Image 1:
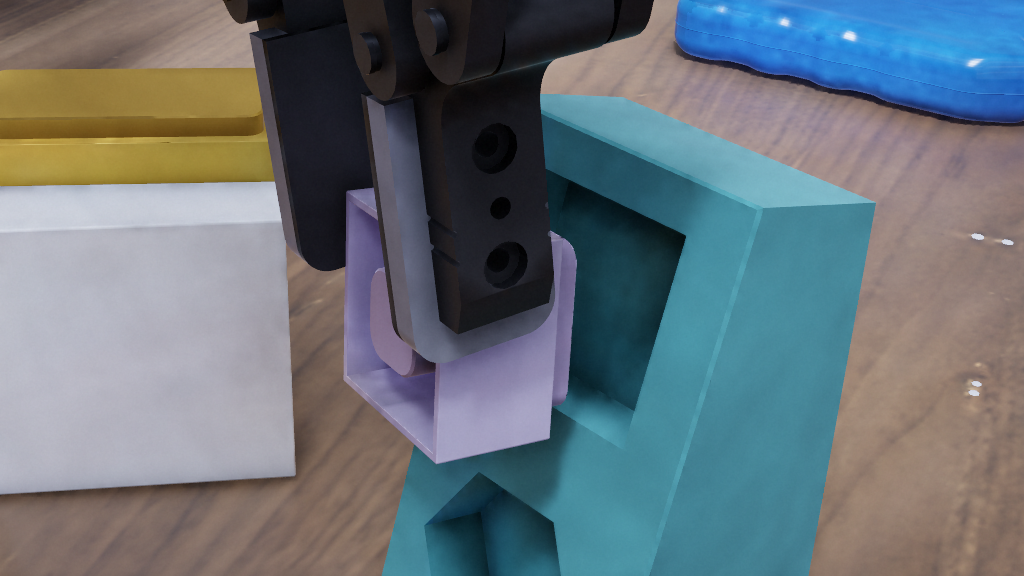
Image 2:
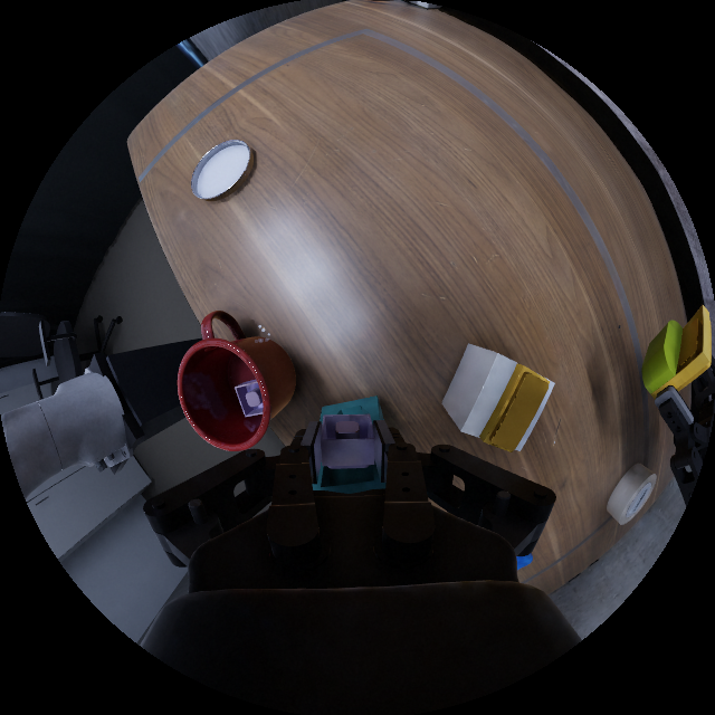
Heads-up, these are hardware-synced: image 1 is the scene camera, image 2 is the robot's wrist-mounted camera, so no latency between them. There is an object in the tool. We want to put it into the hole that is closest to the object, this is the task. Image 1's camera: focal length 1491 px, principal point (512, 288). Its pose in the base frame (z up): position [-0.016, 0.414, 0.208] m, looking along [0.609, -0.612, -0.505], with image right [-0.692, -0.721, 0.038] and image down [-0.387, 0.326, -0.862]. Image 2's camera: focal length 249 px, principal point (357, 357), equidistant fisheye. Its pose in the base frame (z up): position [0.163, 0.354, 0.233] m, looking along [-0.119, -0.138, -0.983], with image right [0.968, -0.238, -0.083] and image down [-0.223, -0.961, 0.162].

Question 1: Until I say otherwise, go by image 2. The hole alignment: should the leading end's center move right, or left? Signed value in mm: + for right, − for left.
-2.4
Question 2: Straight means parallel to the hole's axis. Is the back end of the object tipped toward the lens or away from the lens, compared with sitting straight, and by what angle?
Away from the lens, 6°
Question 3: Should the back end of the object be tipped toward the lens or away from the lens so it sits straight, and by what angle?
Toward the lens, 6°
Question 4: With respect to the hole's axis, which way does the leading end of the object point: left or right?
Left
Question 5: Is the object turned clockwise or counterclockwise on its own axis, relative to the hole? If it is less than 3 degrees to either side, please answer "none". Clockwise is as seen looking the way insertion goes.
Counterclockwise
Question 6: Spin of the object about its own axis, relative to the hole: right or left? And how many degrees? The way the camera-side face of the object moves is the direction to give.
5 degrees right
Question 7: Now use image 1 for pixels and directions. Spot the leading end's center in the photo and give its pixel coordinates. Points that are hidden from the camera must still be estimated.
(527, 299)
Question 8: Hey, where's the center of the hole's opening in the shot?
(569, 299)
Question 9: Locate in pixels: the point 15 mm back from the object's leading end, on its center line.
(442, 314)
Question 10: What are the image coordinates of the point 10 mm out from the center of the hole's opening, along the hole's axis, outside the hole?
(527, 304)
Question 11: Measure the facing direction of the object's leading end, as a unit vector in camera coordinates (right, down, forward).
[0.86, -0.14, 0.49]
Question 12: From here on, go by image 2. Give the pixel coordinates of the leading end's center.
(348, 456)
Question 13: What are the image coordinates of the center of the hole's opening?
(347, 464)
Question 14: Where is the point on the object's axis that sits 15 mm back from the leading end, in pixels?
(347, 437)
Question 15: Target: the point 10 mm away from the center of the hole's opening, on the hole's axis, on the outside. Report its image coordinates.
(343, 454)
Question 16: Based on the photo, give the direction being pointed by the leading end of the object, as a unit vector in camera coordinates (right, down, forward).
[0.01, 0.97, 0.25]
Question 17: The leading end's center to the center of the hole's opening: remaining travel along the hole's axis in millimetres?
7.3 mm
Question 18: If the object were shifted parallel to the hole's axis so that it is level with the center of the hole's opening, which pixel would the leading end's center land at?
(351, 463)
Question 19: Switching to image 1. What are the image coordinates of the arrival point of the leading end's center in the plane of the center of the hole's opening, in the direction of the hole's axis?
(558, 296)
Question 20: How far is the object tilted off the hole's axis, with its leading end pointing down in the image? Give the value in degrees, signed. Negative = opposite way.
-3
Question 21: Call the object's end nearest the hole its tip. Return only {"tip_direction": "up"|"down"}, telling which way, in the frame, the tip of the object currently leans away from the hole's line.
{"tip_direction": "up"}
